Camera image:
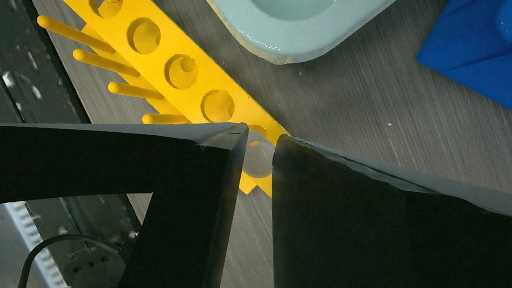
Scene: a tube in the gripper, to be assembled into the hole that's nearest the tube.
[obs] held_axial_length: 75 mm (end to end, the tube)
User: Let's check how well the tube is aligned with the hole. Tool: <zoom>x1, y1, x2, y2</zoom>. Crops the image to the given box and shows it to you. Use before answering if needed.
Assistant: <zoom>210, 100, 310, 200</zoom>
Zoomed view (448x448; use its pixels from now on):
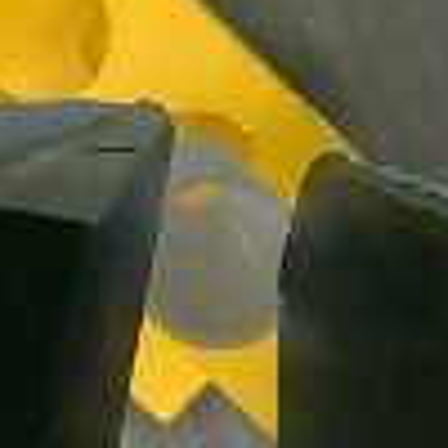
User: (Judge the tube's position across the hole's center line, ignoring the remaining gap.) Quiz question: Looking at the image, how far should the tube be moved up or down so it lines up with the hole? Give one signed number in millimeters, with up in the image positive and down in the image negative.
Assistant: -2 mm
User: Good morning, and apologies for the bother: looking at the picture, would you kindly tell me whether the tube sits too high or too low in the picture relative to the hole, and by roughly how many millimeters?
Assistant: Too high, by 2 mm
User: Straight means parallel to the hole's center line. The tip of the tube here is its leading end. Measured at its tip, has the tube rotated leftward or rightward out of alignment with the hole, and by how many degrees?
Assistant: Leftward, 5°
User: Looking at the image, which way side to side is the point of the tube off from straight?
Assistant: Left
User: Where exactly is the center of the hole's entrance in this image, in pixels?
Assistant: (195, 186)
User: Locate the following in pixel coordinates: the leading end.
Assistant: (192, 175)
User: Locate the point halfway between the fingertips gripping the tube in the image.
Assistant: (241, 103)
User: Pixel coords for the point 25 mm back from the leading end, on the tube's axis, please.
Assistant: (197, 191)
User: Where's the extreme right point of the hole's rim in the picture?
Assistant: (271, 186)
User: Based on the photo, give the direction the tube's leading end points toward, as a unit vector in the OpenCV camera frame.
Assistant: [-0.04, -0.10, 0.99]
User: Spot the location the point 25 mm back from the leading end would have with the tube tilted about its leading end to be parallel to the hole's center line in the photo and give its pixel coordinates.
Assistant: (177, 196)
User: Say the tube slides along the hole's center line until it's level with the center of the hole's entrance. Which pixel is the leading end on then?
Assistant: (194, 172)
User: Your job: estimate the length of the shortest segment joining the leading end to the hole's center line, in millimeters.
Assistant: 2
